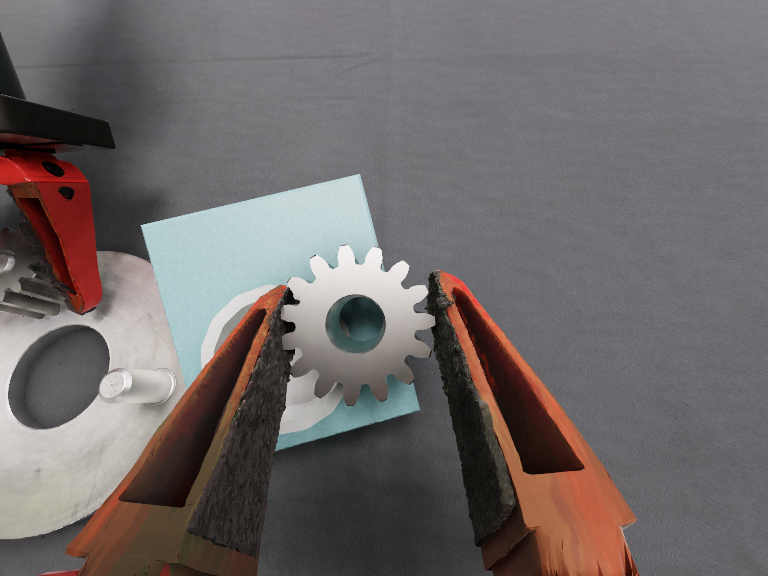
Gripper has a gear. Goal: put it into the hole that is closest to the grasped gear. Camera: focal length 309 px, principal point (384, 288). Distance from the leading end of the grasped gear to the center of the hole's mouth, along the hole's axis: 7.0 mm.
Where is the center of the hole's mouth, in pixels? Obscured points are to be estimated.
(278, 359)
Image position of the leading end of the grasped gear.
(361, 318)
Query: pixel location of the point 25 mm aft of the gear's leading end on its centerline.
(355, 324)
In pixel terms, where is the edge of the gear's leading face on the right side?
(423, 318)
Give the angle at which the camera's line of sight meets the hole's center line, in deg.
20°
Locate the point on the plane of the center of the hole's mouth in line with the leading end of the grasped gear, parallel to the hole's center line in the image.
(361, 316)
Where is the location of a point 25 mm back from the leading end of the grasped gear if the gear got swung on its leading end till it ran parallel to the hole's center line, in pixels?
(360, 329)
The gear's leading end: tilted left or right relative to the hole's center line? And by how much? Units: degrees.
Right, 3°
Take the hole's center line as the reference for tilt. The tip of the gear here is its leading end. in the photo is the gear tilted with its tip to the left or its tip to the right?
right
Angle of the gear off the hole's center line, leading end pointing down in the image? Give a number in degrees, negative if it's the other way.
3
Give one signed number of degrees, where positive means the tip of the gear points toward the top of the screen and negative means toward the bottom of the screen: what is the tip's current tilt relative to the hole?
-3
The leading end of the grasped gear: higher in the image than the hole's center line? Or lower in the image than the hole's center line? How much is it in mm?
Higher, 15 mm
